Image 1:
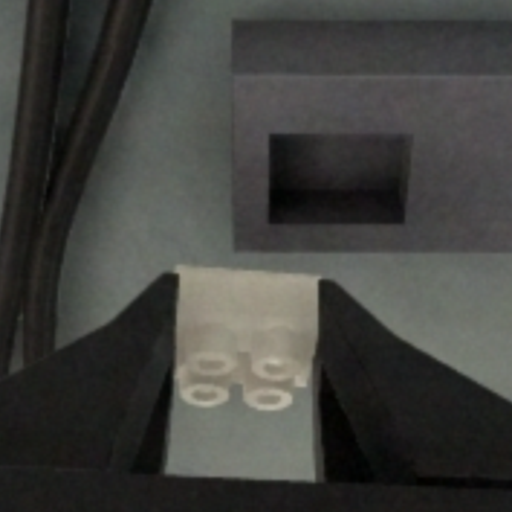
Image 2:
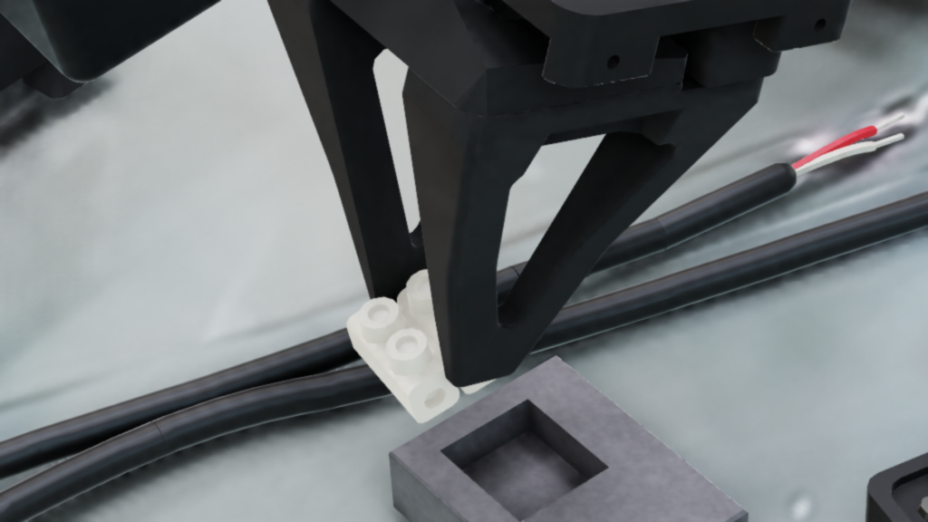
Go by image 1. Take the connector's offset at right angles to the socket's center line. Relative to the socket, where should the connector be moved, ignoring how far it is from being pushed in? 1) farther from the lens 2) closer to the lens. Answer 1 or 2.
2

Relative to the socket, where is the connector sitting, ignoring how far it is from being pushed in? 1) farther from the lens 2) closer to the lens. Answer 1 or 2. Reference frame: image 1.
1

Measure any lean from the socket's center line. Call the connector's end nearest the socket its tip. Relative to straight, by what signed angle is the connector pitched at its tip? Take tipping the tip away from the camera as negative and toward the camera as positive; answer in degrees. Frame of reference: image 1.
+10°

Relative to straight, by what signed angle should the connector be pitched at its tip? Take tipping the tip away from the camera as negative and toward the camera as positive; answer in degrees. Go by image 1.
-10°

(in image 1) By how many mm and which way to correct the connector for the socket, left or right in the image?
17.3 mm right

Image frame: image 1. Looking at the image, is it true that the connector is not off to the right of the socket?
Yes

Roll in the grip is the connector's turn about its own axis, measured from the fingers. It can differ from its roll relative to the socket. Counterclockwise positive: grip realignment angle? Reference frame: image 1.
+4°

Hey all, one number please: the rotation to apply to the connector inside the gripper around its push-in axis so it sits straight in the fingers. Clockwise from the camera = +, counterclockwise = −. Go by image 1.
-4°

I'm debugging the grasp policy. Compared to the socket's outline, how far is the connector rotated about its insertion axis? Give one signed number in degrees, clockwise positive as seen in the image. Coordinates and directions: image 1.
7°

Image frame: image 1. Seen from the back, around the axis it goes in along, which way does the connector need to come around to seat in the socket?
Counterclockwise

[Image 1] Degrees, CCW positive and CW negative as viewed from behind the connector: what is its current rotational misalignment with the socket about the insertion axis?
-7°
